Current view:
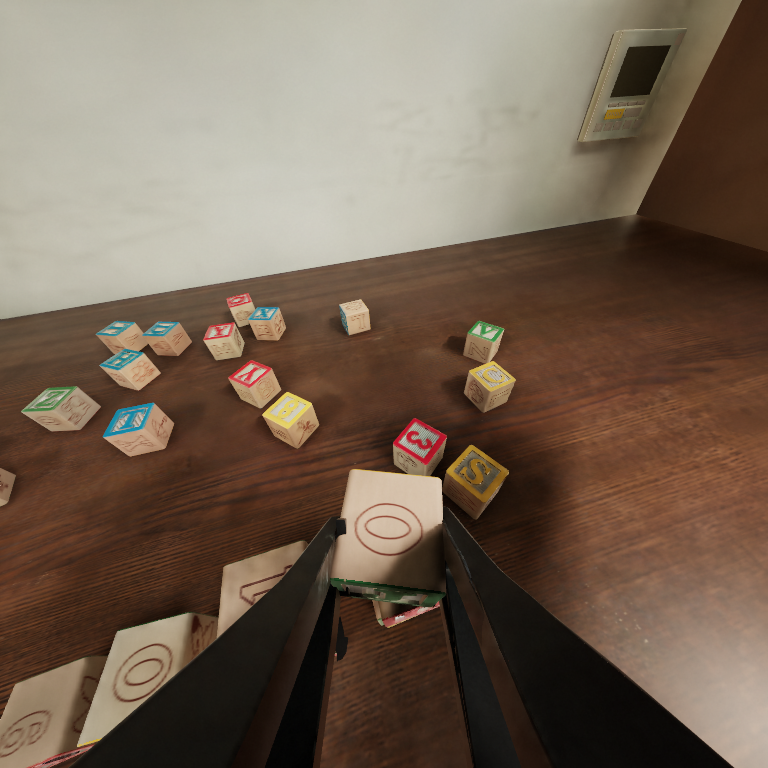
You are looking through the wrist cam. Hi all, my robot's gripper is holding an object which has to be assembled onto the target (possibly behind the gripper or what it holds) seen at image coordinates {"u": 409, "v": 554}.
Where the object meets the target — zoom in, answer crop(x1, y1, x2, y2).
crop(230, 440, 460, 670)
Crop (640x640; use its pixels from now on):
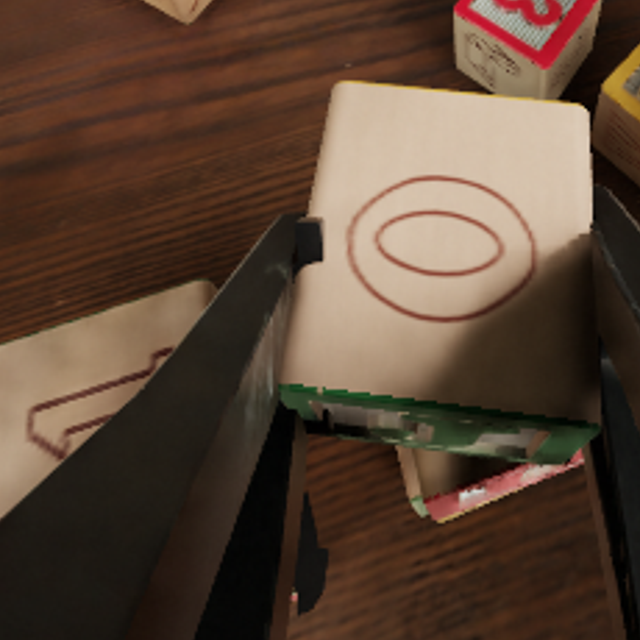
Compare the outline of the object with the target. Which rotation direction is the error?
Clockwise
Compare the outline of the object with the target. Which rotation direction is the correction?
Counterclockwise
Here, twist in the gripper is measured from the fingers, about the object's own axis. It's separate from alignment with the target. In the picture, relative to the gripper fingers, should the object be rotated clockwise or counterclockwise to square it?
It should be rotated counterclockwise.
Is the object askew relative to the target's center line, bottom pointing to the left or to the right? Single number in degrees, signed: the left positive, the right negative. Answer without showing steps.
3.0
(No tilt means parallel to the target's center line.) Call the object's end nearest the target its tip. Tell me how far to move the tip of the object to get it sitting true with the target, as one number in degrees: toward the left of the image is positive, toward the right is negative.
-3.0°
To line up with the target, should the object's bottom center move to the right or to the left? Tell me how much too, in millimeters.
right, 7.3 mm
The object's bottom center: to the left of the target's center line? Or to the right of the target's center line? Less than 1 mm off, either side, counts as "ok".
left
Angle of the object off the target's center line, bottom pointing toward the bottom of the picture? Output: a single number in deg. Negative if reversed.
-0.5
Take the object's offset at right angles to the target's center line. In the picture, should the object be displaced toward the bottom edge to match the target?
Yes
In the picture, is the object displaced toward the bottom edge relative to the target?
No
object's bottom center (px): (443, 304)
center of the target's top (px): (500, 318)
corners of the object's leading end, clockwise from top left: (350, 174), (557, 197), (560, 467), (305, 434)
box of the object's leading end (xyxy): [305, 174, 560, 467]
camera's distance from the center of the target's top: 11.9 cm
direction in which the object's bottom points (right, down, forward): [-0.01, 0.69, 0.72]
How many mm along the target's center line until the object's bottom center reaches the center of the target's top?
Can't tell exactly from nearly end-on: roughly 0 to 12 mm. A look from the side would settle it.
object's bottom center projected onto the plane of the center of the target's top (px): (444, 311)
